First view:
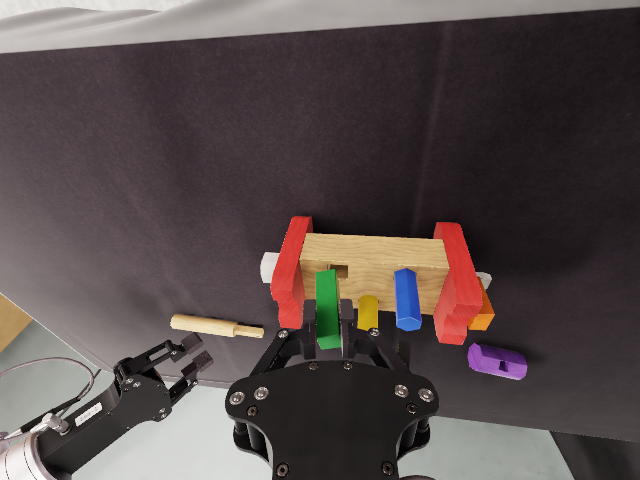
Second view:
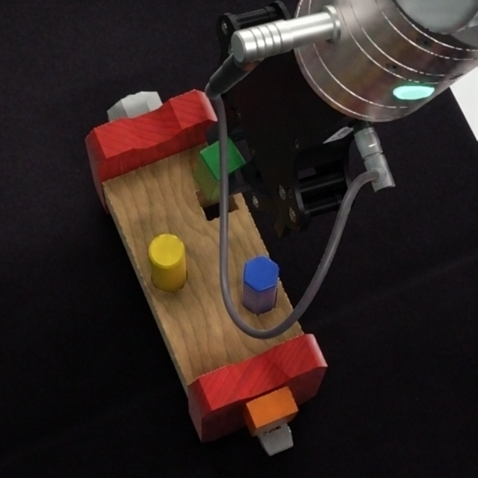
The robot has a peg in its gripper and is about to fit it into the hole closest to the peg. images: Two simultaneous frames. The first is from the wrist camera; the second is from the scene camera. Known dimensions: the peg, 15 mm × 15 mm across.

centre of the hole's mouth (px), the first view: (337, 271)
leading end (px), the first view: (327, 276)
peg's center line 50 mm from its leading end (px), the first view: (329, 337)
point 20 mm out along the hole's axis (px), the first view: (335, 292)
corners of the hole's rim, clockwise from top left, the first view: (327, 264), (347, 265), (347, 279), (328, 277)
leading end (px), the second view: (214, 181)
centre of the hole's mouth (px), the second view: (216, 200)
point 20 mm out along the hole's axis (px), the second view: (217, 186)
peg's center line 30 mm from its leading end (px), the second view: (218, 168)
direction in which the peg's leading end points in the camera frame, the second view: [-0.08, 0.15, 0.99]
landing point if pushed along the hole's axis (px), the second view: (214, 185)
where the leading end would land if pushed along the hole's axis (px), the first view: (328, 269)
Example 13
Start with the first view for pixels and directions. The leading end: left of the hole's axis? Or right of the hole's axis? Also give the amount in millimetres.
left, 7 mm
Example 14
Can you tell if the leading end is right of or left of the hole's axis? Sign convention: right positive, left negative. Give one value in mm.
-7
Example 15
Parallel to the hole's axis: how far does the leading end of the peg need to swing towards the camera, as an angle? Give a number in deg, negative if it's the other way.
1
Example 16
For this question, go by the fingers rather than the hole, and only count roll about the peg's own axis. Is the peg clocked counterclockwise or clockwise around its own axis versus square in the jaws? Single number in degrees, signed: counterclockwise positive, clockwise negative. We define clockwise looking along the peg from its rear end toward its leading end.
13
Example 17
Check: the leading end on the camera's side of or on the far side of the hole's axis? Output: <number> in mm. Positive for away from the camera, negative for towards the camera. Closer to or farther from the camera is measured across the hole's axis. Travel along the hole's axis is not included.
-1
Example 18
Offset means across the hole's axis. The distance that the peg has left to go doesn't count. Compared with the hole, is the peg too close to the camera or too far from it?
Too close
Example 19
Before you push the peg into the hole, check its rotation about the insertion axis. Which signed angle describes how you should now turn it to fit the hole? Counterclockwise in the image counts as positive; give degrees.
-10°
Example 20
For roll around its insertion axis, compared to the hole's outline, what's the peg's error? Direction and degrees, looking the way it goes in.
Counterclockwise 10°
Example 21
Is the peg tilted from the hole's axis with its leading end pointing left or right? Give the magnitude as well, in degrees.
left, 9 degrees
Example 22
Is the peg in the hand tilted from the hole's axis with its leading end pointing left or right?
left
